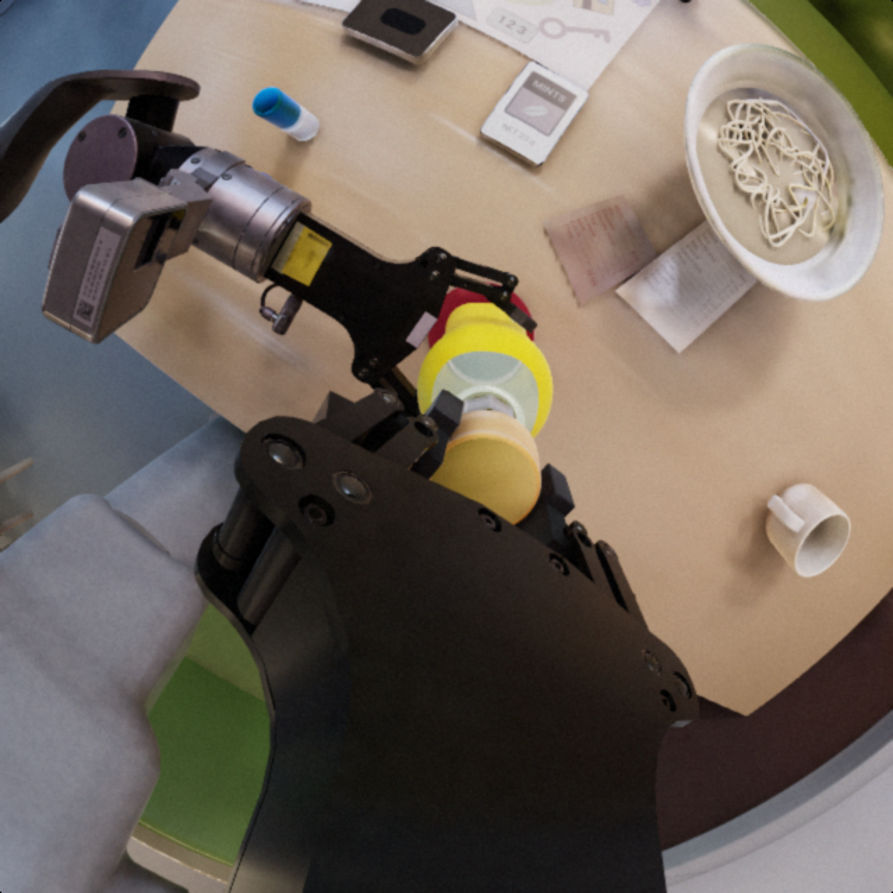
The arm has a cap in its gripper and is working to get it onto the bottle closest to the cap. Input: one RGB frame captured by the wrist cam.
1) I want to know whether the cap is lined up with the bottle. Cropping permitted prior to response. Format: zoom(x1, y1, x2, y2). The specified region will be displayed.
zoom(350, 290, 590, 530)
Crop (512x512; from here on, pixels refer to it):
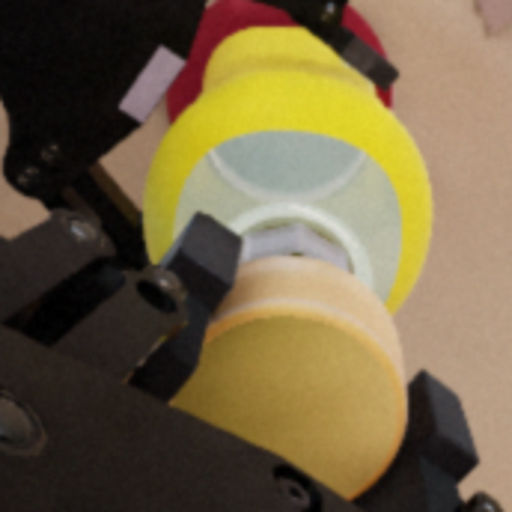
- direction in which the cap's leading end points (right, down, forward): [0.09, -0.40, 0.91]
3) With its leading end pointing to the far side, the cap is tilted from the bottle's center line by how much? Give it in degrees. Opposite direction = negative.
-1
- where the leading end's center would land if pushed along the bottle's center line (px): (287, 281)
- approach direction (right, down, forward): [0.09, -0.39, 0.92]
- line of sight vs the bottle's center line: 22°
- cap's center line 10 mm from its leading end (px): (285, 396)
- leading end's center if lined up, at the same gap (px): (285, 401)
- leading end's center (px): (286, 362)
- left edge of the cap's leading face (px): (173, 360)
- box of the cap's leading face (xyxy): [173, 254, 400, 460]
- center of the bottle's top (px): (286, 314)
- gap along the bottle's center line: 32.6 mm
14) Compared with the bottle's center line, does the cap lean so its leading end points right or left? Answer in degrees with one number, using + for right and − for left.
1
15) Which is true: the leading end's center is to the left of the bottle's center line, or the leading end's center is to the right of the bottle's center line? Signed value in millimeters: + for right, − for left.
0.1
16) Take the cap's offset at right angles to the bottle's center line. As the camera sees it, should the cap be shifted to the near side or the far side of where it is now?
the far side
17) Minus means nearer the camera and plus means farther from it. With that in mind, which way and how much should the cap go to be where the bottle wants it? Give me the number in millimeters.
+6.1 mm
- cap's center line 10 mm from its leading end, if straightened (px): (286, 395)
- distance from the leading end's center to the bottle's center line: 6.1 mm
